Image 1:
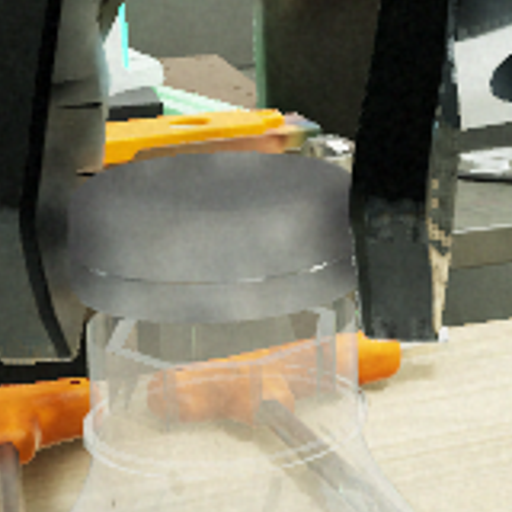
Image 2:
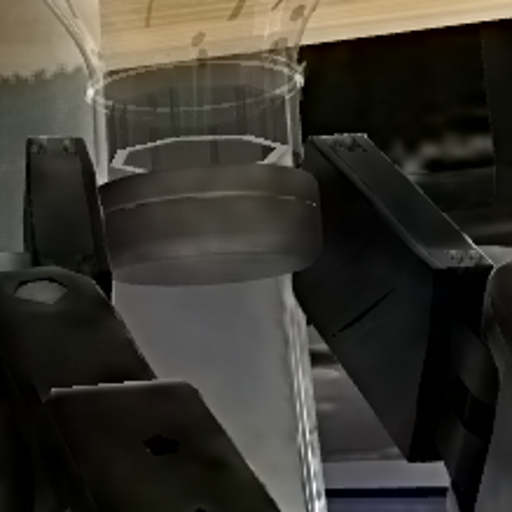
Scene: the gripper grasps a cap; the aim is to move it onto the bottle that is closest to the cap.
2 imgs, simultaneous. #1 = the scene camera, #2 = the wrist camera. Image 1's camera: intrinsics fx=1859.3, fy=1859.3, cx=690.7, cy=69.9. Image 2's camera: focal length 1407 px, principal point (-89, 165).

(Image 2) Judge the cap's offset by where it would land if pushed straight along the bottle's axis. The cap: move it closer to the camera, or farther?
Farther
